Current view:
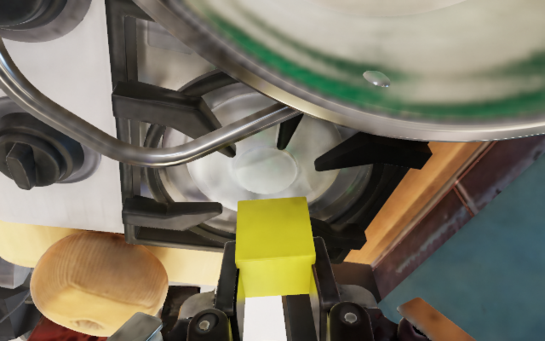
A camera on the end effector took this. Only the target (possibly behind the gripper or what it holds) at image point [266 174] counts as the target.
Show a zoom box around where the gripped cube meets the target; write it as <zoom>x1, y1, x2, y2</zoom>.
<zoom>190, 100, 400, 310</zoom>
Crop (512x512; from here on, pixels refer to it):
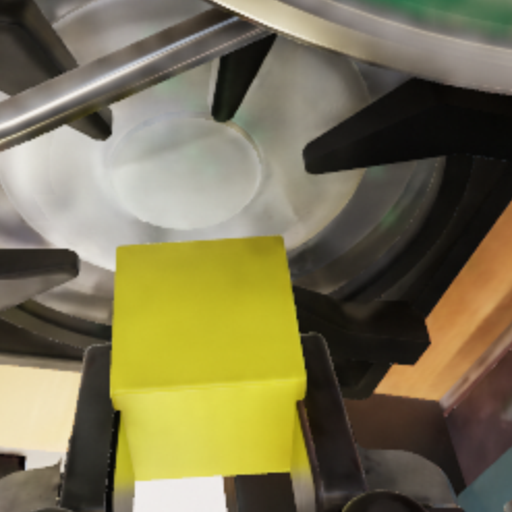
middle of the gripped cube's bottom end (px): (203, 290)
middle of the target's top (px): (186, 182)
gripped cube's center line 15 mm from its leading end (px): (207, 359)
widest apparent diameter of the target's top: 146 px
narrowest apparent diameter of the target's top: 106 px
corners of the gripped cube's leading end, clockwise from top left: (115, 243), (283, 232), (279, 331), (133, 340)
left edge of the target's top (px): (113, 187)
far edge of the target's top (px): (190, 232)
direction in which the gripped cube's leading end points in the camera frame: [-0.05, -0.69, 0.73]
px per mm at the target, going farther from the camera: 3.6
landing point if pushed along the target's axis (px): (196, 206)
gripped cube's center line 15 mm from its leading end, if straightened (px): (208, 358)
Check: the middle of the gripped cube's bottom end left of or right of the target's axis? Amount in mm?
2 mm right
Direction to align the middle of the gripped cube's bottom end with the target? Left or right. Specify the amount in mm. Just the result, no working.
2 mm left
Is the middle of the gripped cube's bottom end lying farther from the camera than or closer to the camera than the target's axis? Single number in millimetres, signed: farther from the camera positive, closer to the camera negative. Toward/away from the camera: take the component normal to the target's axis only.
7
